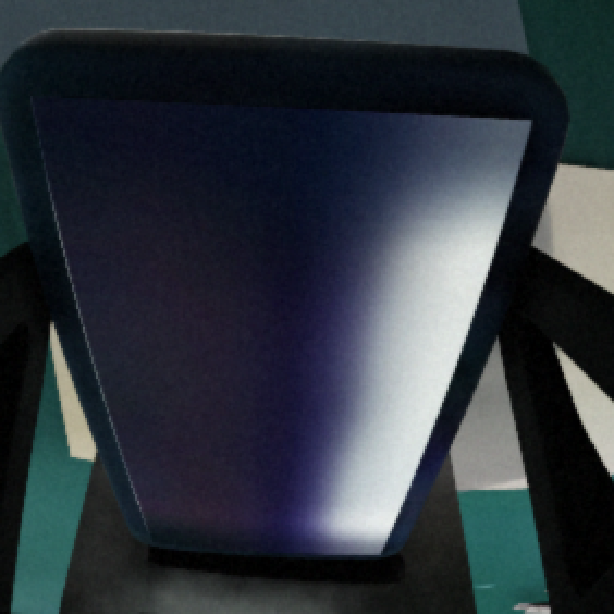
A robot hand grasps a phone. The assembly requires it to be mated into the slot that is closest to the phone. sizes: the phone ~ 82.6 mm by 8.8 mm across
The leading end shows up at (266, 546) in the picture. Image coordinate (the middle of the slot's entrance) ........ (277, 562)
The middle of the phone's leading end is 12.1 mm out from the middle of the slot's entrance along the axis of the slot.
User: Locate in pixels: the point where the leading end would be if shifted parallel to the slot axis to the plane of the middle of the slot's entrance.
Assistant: (261, 561)

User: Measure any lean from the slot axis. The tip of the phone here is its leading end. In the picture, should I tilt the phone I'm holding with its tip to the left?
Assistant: Yes

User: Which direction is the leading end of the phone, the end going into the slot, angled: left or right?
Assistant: right

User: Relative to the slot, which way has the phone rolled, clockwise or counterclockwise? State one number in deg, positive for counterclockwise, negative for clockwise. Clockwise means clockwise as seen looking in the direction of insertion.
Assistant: 0

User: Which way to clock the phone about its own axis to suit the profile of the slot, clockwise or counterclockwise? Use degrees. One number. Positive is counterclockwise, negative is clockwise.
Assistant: 0

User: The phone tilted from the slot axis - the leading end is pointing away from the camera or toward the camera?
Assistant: away

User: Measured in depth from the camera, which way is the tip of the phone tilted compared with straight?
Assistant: Away from the camera
